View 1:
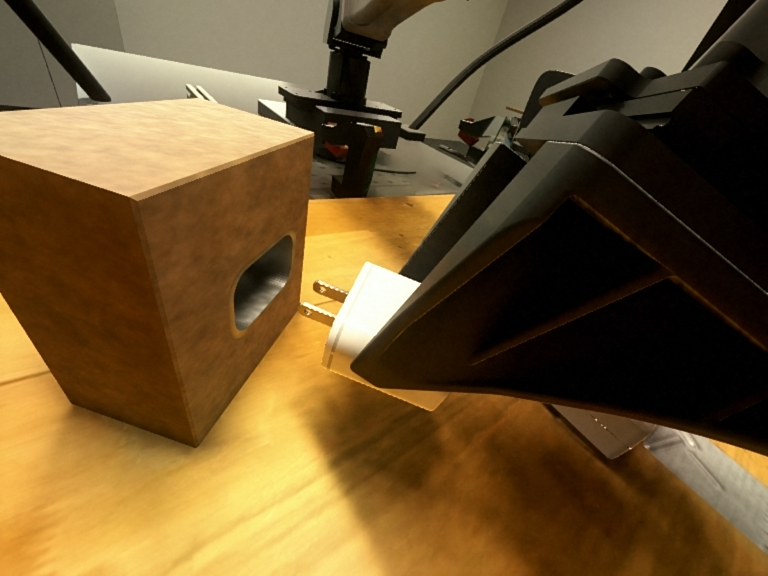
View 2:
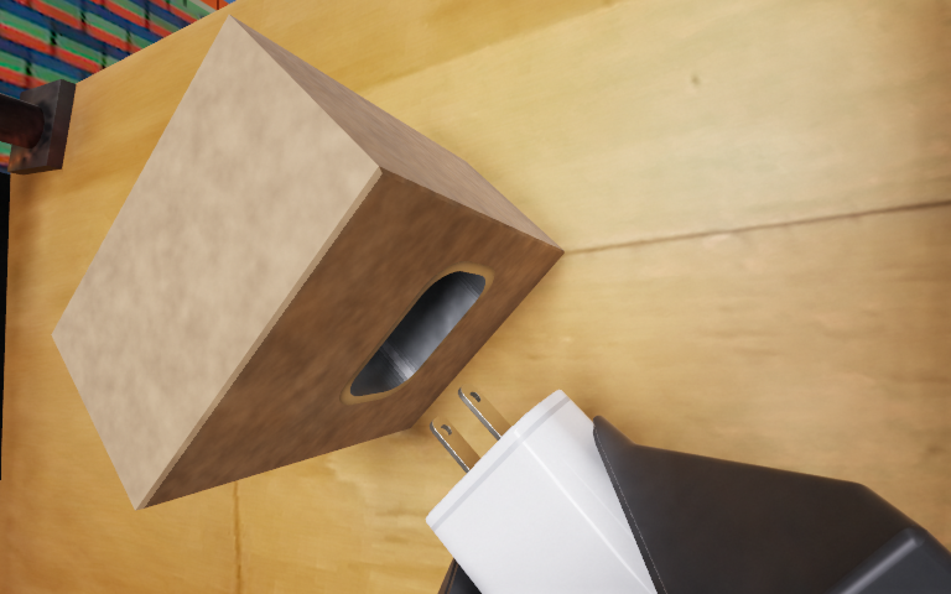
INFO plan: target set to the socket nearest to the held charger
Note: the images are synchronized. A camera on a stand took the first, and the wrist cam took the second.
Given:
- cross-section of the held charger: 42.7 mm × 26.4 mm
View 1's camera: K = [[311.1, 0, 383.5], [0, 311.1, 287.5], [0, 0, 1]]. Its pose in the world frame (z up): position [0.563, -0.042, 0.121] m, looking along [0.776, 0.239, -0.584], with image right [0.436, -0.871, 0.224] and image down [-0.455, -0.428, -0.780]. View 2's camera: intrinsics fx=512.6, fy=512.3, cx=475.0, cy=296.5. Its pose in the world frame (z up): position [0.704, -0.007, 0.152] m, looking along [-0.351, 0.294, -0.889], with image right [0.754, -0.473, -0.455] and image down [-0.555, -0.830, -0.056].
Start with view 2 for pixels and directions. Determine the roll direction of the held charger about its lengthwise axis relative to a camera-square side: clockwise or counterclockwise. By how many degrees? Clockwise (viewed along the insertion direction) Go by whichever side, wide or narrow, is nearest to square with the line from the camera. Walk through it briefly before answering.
Across its leading end, its midline runs from (432, 421) to (464, 384)
Square to the camera, that would run from (426, 423) to (469, 383)
So it's rolled about 36° counterclockwise
=> 36 degrees counterclockwise

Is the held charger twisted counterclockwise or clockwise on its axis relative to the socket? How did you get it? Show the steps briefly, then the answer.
Across its leading end, its midline runs from (432, 421) to (464, 384)
Matched to the socket, that would run from (430, 422) to (466, 383)
So it's rolled about 9° counterclockwise
=> counterclockwise

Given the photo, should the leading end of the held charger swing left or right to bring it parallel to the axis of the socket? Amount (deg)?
1 degree right

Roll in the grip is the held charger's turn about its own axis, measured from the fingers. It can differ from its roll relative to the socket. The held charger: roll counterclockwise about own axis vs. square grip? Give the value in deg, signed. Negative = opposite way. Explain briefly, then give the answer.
Across its leading end, its midline runs from (432, 421) to (464, 384)
Square in the fingers, that would run from (429, 423) to (467, 382)
So it's rolled about 16° counterclockwise
=> 16

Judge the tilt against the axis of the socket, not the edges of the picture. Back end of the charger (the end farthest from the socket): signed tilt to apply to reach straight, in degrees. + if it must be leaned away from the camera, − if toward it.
-4°

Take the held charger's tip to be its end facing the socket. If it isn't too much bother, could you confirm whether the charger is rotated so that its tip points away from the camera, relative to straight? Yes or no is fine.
No
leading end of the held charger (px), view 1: (306, 295)
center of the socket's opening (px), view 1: (267, 279)
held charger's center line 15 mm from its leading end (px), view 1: (342, 310)
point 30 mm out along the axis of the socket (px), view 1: (337, 303)
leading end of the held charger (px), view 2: (448, 403)
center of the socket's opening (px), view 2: (420, 336)
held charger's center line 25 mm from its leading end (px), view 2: (518, 484)
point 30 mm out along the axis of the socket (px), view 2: (495, 424)
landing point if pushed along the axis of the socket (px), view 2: (403, 349)
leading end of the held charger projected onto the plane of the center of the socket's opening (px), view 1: (261, 280)

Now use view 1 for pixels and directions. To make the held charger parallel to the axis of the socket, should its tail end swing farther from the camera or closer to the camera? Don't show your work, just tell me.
closer

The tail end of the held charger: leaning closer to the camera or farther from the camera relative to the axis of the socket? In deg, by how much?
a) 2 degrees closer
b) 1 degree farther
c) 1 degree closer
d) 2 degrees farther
d
